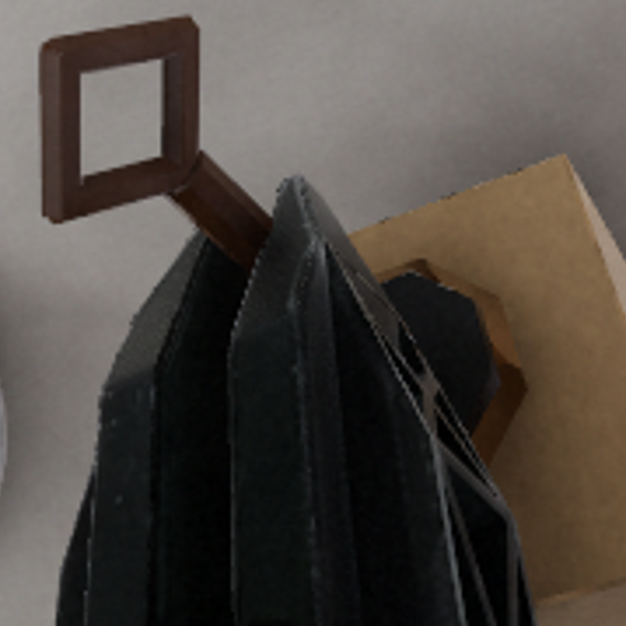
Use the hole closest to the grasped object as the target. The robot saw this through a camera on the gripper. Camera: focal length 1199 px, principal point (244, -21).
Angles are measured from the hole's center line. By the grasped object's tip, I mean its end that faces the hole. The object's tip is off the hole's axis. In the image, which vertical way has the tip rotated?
Down
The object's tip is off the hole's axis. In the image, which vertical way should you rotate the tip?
Up
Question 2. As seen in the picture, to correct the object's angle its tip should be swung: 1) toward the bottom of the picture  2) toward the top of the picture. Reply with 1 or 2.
2
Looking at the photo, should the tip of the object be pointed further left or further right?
It should be pointed further left.
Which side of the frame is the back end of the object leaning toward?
Left
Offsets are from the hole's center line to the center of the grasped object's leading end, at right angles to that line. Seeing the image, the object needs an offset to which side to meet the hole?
The left
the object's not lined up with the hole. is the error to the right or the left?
to the right
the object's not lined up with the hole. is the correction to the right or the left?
to the left
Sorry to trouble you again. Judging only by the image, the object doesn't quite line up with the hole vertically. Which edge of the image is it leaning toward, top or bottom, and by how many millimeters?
Bottom, 2 mm
